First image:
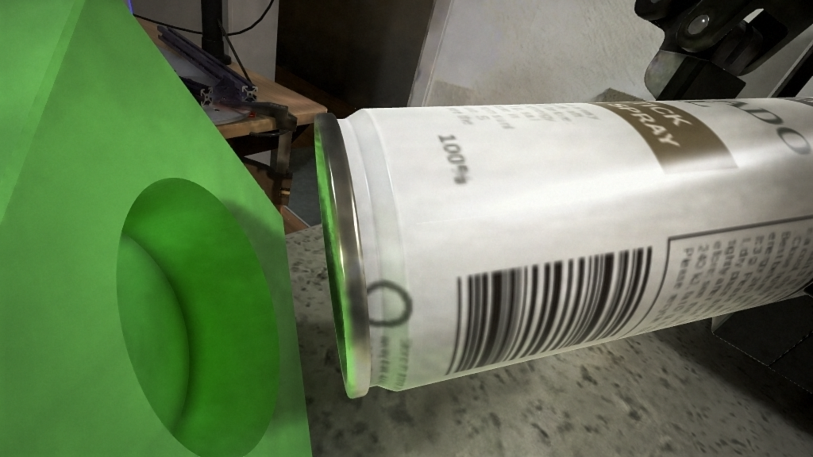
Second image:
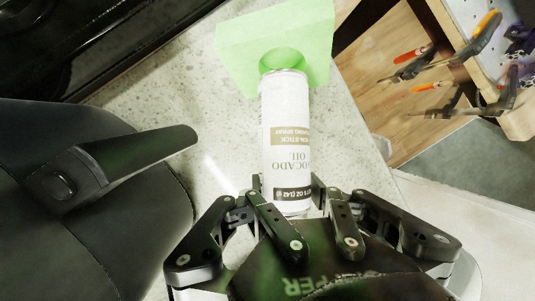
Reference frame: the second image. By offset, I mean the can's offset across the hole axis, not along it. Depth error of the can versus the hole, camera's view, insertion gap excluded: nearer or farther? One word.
nearer

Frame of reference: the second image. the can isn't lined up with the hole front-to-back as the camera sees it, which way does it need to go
back, away from the camera

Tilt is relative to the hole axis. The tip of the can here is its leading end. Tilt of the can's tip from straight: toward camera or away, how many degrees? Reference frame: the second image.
Toward, 15°

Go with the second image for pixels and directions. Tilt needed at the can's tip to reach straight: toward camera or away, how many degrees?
Away, 15°

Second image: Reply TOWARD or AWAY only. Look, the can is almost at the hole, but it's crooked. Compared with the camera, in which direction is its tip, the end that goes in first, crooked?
TOWARD
